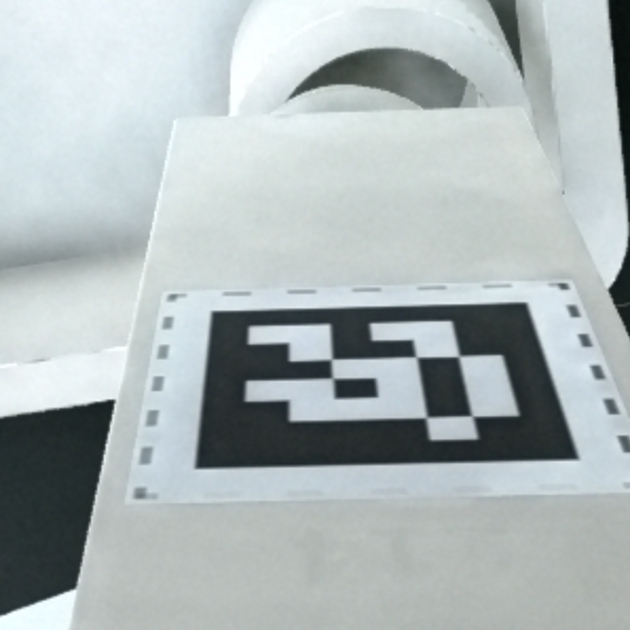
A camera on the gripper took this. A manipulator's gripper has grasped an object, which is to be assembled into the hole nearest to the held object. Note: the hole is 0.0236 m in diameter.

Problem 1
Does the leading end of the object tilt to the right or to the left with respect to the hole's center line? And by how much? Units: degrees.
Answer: 0 degrees

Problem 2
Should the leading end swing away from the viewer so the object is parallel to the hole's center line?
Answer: no

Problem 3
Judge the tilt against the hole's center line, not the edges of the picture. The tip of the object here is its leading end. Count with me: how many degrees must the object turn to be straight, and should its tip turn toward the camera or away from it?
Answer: 5 degrees, toward the camera.
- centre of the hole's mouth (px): (382, 156)
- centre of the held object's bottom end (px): (342, 175)
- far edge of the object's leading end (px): (356, 264)
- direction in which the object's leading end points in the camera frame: [0.03, -0.32, 0.95]
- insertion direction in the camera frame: [0.01, -0.39, 0.92]
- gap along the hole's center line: 4.3 mm
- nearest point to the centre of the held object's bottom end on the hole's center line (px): (385, 173)
